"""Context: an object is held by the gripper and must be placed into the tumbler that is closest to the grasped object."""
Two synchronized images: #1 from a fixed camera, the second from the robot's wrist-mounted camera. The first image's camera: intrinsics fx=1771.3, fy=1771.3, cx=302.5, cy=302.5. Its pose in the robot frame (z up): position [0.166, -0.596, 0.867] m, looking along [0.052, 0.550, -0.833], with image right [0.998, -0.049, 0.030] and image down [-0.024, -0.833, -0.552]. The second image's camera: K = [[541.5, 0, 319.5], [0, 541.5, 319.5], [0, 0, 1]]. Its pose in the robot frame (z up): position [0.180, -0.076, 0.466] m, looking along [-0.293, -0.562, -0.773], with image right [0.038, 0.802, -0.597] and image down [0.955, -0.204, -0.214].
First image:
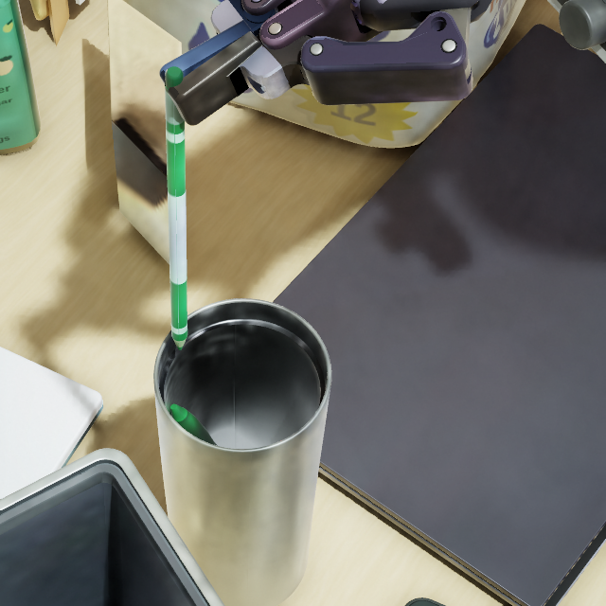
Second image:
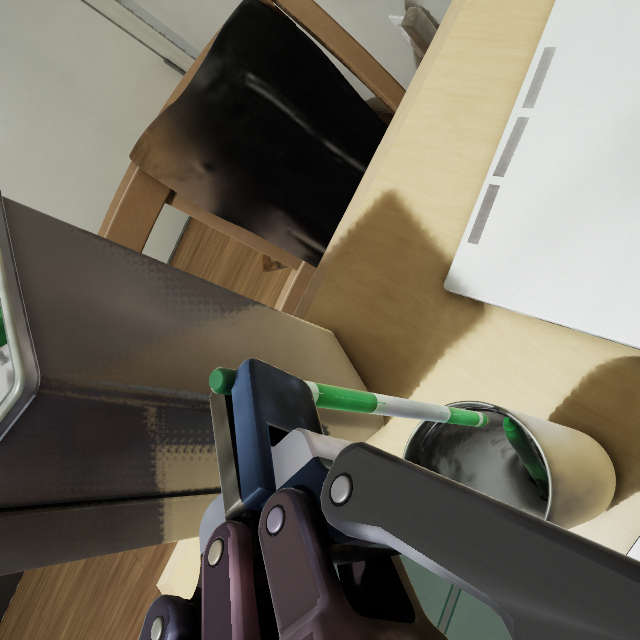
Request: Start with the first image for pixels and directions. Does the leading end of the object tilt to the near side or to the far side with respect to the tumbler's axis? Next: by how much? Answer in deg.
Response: 0°
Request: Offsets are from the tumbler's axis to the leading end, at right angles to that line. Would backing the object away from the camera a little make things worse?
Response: Yes
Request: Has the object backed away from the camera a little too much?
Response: Yes
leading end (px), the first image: [179, 348]
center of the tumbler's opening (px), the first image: [242, 373]
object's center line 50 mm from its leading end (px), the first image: [178, 286]
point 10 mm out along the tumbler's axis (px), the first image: [242, 361]
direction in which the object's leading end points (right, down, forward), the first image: [-0.05, 0.56, 0.83]
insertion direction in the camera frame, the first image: [-0.03, 0.55, 0.83]
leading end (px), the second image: [488, 420]
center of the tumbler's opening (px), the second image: [469, 478]
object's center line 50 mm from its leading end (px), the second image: [448, 414]
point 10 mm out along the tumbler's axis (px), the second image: [462, 478]
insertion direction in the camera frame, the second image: [0.60, 0.21, 0.77]
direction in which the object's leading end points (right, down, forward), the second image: [0.59, 0.20, 0.78]
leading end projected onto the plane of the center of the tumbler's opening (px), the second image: [488, 420]
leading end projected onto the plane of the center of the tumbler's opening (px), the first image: [179, 349]
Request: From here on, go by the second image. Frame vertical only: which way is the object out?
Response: Toward the top
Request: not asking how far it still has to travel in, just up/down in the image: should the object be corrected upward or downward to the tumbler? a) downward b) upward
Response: a
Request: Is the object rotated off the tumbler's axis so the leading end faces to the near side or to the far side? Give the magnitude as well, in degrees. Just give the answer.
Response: 0°
